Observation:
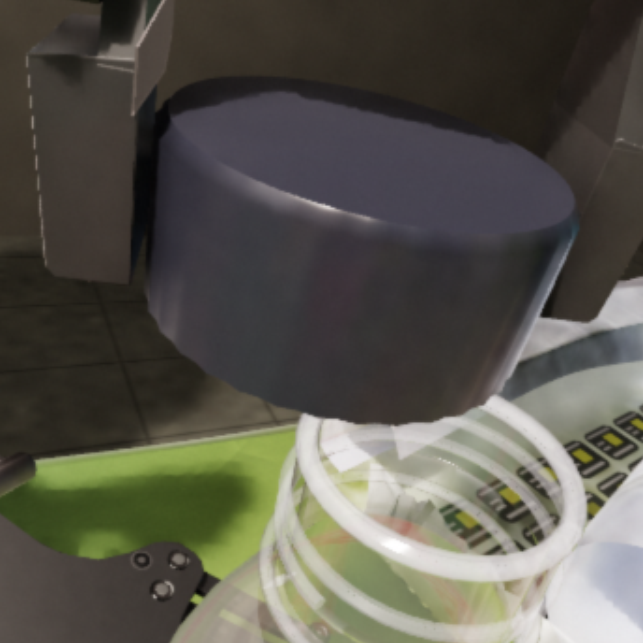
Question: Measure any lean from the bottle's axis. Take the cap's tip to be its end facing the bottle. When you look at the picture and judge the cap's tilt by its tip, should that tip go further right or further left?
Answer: The tip should go further right.
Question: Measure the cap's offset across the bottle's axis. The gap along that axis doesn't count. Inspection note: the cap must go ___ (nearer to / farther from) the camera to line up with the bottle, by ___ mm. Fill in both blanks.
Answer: Nearer to, 2.8 mm
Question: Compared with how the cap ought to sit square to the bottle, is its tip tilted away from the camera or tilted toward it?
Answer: Away from the camera
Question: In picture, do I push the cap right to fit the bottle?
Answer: Yes
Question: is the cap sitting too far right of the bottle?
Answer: no
